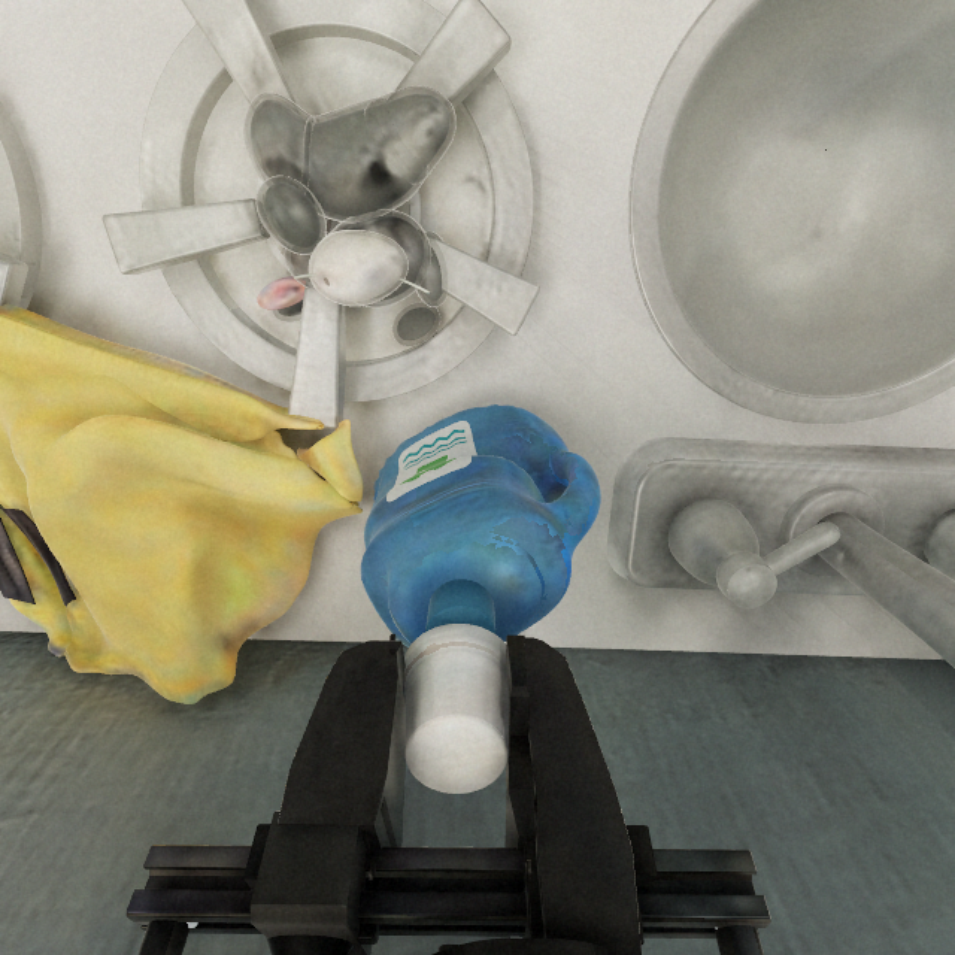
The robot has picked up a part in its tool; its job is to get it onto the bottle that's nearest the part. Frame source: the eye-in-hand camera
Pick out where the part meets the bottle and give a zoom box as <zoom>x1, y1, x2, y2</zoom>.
<zoom>320, 550, 550, 780</zoom>
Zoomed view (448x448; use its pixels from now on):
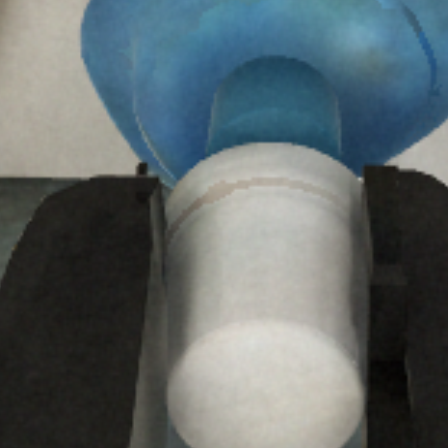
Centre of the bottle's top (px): (273, 170)
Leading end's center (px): (270, 233)
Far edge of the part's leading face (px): (266, 320)
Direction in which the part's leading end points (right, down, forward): [-0.01, -0.37, 0.93]
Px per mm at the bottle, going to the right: 8.9
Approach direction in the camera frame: [0.00, -0.32, 0.95]
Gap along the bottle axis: 1.5 mm
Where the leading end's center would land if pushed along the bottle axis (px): (270, 225)
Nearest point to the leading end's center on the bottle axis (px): (273, 178)

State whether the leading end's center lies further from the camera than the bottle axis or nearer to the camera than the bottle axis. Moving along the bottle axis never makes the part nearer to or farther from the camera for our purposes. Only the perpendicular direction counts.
Further

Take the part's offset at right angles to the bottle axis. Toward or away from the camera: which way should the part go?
Toward the camera

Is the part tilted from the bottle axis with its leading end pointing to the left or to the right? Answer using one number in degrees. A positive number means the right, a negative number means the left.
-0.7

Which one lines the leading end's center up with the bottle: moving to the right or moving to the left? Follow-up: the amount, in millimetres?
0.0 mm

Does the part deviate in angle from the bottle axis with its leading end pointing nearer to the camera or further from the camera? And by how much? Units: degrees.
Nearer, 2.8 deg

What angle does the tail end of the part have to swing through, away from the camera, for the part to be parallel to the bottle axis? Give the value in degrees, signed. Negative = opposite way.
-2.8
